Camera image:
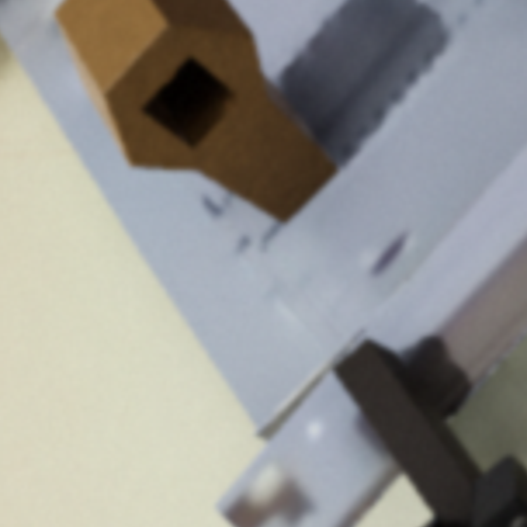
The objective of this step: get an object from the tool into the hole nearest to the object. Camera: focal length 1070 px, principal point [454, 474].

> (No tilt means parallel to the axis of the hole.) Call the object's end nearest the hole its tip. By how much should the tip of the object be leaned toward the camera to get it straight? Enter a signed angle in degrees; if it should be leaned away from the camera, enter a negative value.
-9°

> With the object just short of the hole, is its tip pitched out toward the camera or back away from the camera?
Out toward the camera

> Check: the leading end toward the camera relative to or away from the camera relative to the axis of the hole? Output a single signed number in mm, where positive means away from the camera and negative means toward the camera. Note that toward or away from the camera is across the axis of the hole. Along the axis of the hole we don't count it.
4

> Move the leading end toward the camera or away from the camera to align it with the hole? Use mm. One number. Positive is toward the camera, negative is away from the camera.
4

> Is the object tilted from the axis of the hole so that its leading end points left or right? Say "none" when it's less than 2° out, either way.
none

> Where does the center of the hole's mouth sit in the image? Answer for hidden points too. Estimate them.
[192, 104]

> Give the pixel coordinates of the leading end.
[362, 358]

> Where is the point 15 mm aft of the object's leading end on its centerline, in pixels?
[413, 432]

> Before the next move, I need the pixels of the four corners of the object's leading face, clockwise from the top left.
[330, 368], [367, 336], [392, 348], [357, 379]

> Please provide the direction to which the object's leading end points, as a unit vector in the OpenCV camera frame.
[-0.54, -0.78, 0.32]

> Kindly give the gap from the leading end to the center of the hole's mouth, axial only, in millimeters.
66

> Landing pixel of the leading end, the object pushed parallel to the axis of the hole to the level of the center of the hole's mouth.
[201, 117]
